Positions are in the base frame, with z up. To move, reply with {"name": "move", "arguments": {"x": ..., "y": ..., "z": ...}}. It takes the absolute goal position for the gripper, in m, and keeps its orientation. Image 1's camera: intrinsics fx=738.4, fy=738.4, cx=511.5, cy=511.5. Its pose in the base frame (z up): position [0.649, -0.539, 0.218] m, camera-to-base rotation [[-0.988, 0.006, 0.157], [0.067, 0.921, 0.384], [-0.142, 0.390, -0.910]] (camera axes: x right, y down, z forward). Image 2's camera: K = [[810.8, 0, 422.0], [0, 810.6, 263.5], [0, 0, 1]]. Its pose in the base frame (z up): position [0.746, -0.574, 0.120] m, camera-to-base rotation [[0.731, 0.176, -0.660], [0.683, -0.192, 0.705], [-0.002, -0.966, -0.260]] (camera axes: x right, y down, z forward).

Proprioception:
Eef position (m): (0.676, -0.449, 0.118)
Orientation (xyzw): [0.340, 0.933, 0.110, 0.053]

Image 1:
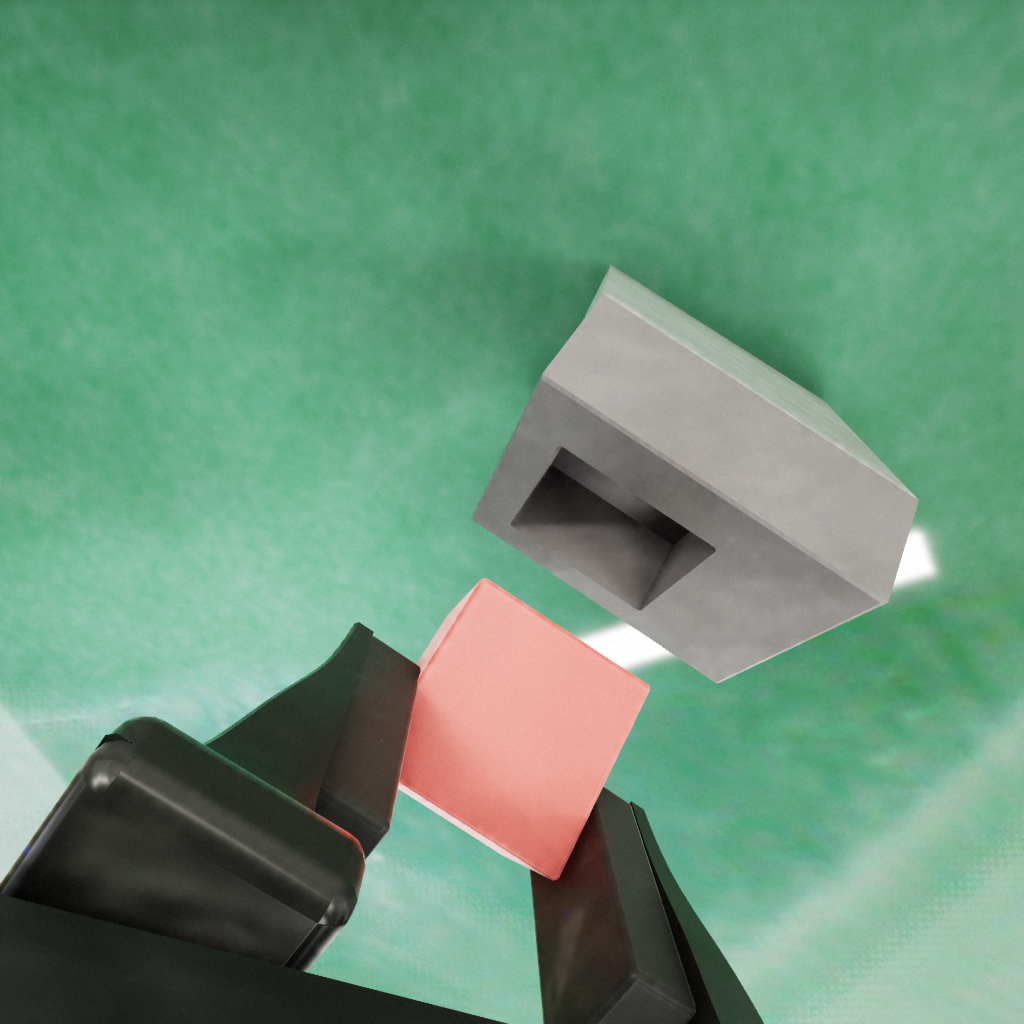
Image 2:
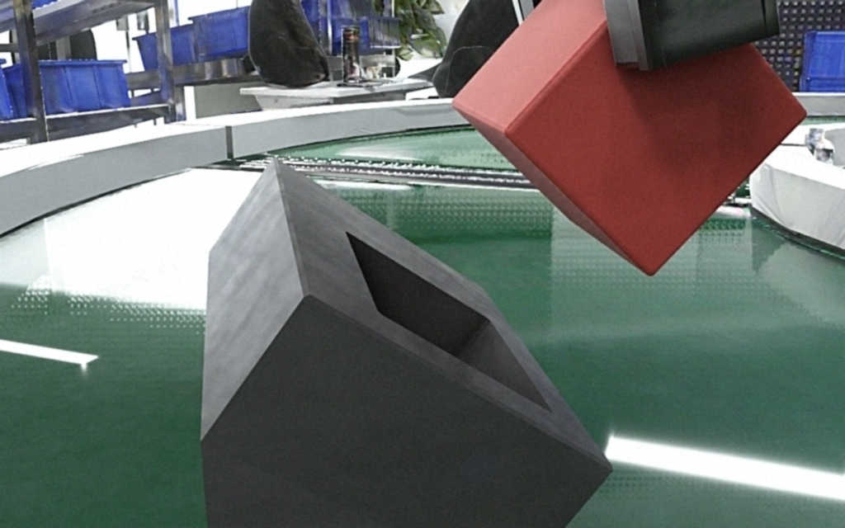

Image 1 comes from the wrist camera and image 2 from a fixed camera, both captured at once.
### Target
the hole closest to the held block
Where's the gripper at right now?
(0.676, -0.449, 0.118)
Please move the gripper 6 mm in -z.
{"name": "move", "arguments": {"x": 0.676, "y": -0.449, "z": 0.112}}
